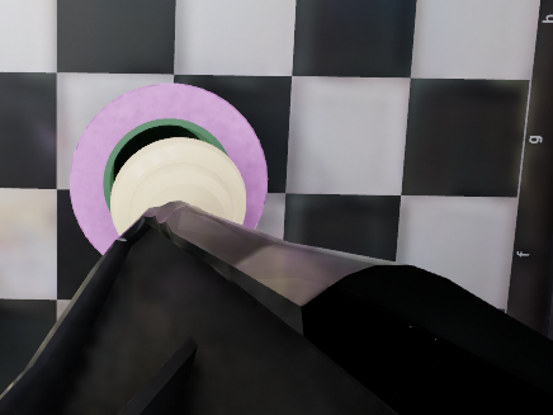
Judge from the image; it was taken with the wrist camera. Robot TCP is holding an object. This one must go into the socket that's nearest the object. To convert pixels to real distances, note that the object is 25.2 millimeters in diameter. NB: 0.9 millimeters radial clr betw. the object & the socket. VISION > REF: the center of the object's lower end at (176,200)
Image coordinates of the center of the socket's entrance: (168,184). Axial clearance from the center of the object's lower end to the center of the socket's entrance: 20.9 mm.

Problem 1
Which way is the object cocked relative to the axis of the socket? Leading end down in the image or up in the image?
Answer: Up

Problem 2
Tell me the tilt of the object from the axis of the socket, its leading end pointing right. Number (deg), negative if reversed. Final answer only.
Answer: -2

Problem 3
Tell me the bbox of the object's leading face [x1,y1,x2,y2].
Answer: [111, 135, 242, 259]

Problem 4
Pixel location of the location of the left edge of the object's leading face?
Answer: (111,200)

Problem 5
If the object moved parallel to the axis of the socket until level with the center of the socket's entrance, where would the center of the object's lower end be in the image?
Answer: (169,185)
